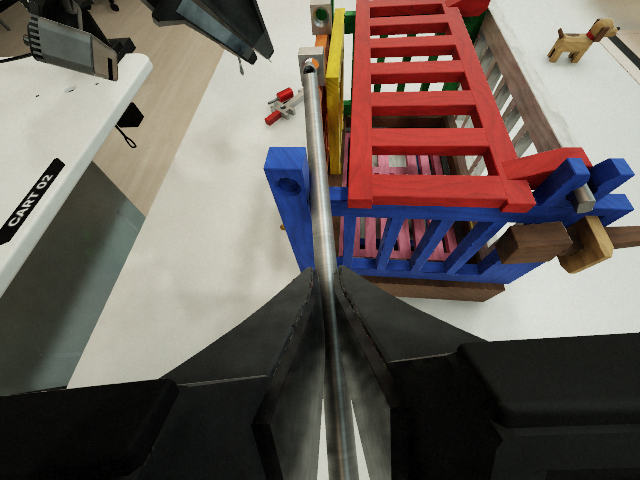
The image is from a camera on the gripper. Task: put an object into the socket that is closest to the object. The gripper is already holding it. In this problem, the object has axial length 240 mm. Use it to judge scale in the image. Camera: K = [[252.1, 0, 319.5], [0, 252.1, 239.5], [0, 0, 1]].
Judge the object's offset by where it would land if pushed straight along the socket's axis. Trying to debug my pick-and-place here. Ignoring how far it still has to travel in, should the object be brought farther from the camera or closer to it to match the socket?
Farther
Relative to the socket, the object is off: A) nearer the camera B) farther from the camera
A
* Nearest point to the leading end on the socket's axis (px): [310, 71]
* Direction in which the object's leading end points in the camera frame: [-0.07, -0.91, 0.42]
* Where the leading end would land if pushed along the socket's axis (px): [309, 61]
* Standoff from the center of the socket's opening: 0.0040 m
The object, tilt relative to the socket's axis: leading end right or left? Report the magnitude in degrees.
10 degrees left
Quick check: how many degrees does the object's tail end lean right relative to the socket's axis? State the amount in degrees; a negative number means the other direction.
10
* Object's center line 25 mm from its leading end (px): [311, 95]
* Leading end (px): [308, 65]
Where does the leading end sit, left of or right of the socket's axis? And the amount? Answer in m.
0.0017 m left
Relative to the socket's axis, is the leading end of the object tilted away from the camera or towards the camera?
Towards
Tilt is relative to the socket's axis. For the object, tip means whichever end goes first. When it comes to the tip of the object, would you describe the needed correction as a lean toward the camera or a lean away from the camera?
Away
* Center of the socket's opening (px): [311, 67]
